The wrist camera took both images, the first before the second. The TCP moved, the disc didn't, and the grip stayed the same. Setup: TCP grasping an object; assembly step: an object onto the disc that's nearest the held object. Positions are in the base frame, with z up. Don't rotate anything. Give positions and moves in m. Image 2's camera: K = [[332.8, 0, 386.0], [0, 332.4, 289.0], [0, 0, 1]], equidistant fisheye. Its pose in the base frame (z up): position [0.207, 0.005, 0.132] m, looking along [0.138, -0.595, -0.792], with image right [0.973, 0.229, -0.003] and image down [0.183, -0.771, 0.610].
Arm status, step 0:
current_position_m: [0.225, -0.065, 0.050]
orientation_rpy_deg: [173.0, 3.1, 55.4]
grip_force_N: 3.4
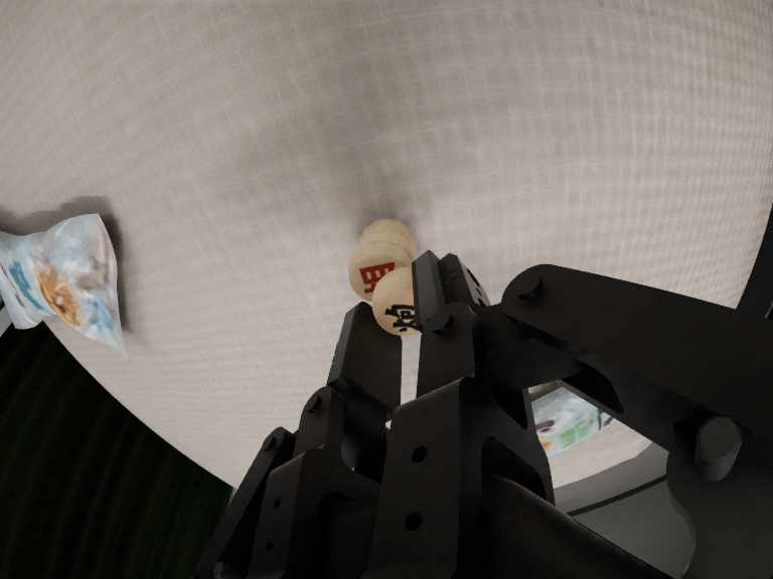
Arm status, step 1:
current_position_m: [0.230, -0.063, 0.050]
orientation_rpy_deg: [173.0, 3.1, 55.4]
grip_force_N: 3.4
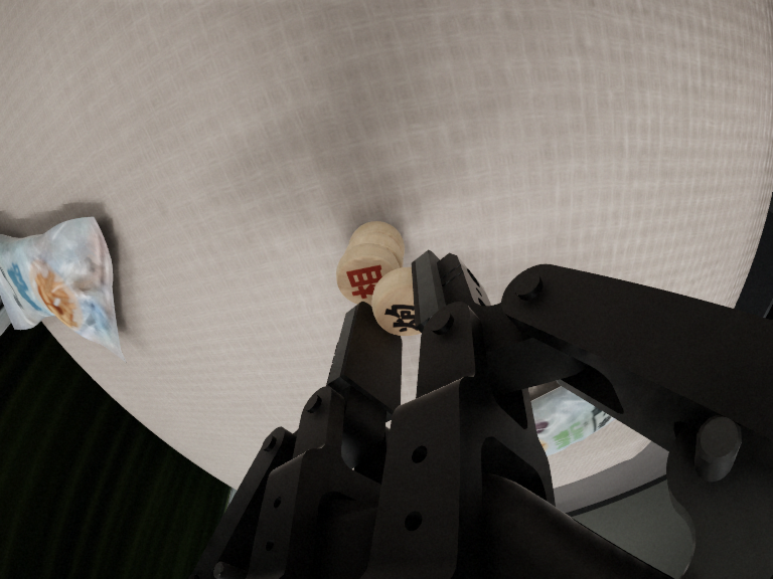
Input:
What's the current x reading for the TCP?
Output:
0.230
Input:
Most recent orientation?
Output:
[173.0, 3.1, 55.4]
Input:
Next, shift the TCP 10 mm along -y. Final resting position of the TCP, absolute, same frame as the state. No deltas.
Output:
[0.230, -0.073, 0.050]
